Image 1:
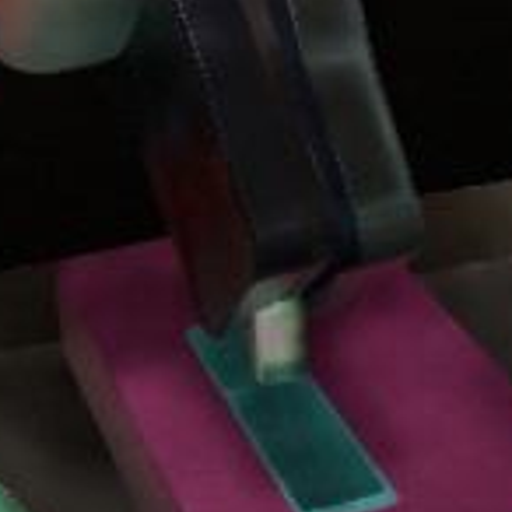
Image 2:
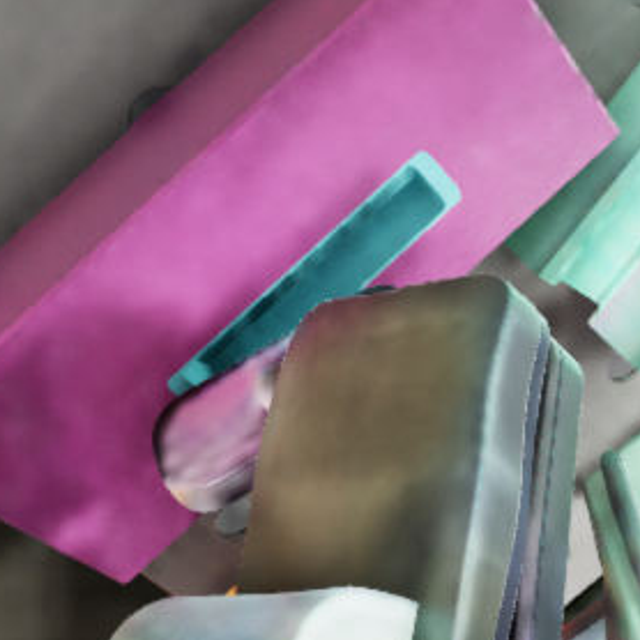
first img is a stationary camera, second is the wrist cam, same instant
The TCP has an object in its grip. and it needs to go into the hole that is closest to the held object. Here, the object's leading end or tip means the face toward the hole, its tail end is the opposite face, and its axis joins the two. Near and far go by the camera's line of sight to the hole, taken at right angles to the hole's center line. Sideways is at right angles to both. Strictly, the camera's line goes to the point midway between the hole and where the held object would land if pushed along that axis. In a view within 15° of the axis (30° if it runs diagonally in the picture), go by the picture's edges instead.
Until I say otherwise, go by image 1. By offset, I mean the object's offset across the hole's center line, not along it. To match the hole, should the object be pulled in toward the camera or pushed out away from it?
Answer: Pulled in
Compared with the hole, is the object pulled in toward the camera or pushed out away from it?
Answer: Pushed out
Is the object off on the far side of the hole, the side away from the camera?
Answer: Yes
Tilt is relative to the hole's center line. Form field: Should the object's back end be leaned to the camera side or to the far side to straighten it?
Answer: The back end should be leaned 4.7° to the camera side.
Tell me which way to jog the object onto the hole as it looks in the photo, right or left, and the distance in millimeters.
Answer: Right, 1.0 millimeters
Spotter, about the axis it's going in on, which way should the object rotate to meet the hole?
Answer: Counterclockwise
